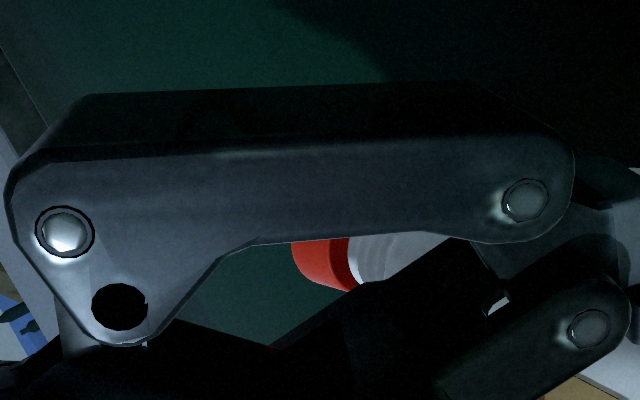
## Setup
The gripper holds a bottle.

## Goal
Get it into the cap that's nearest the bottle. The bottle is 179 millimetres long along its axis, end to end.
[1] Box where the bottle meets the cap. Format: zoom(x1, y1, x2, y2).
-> zoom(180, 100, 430, 350)
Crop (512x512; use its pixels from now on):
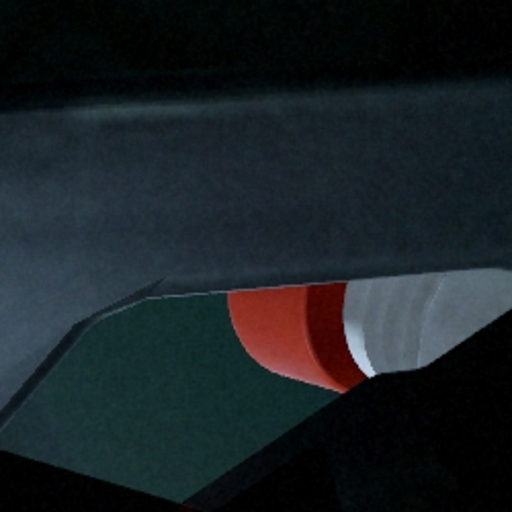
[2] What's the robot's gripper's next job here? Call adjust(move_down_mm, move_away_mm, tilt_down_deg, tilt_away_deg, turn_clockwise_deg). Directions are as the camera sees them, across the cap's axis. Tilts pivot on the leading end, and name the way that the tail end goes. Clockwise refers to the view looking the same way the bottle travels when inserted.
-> adjust(1.2, 9.3, -8, 4, 0)
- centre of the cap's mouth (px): (378, 297)
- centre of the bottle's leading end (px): (410, 294)
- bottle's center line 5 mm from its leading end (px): (434, 304)
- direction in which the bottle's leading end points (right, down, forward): [-0.56, -0.21, 0.80]
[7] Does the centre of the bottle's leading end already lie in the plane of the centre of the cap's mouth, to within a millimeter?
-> no
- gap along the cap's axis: 15 mm
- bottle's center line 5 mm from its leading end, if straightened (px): (437, 299)
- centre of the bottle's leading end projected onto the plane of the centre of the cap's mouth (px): (332, 280)
